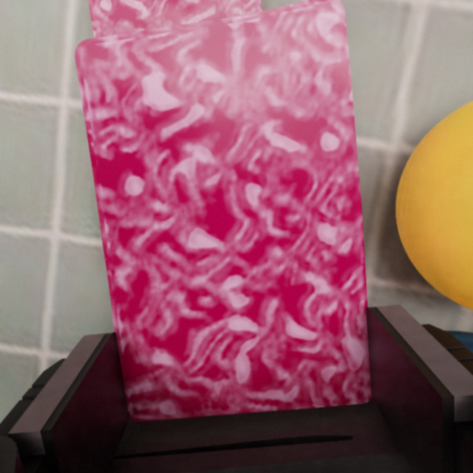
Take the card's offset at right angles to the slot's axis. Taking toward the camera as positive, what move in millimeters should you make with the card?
6 mm
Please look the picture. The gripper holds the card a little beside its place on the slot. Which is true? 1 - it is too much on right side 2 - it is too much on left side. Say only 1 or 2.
1
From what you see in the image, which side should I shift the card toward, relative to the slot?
The left
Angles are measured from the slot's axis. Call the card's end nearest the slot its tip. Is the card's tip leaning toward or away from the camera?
It's leaning toward the camera.
